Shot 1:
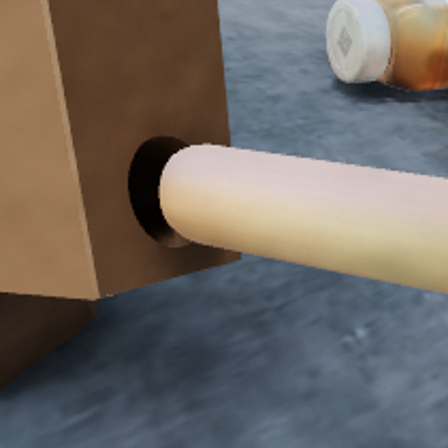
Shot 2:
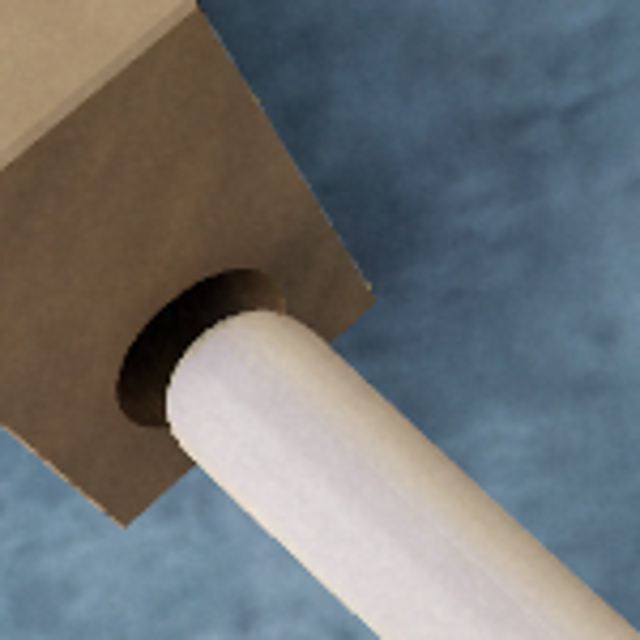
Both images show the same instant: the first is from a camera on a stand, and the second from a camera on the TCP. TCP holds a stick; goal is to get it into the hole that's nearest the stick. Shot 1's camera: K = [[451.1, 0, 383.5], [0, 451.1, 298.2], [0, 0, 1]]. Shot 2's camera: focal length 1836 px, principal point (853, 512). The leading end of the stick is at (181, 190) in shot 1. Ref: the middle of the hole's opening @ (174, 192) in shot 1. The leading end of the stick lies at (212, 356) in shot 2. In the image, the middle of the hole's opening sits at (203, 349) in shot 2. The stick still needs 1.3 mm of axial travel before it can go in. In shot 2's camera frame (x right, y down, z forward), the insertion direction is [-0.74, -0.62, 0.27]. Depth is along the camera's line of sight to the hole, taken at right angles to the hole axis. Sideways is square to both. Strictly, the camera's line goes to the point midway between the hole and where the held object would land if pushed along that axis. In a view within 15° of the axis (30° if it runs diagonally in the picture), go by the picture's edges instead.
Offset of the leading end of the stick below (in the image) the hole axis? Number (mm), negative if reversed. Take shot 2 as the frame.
-0.1
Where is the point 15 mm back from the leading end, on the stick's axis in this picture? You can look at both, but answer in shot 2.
(334, 465)
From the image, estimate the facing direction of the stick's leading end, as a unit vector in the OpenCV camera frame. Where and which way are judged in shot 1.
[-0.95, -0.20, 0.23]
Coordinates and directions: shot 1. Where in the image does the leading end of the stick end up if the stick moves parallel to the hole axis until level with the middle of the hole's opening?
(174, 190)
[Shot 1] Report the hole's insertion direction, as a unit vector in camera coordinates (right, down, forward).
[-0.95, -0.07, 0.30]
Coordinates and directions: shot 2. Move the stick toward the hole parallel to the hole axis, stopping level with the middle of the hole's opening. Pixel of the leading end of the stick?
(202, 347)
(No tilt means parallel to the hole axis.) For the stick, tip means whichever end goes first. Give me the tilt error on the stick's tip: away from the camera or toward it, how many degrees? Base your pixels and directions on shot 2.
Toward the camera, 9°
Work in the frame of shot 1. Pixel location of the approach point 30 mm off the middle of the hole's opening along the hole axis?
(349, 192)
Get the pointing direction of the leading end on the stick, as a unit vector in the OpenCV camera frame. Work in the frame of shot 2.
[-0.75, -0.65, 0.12]
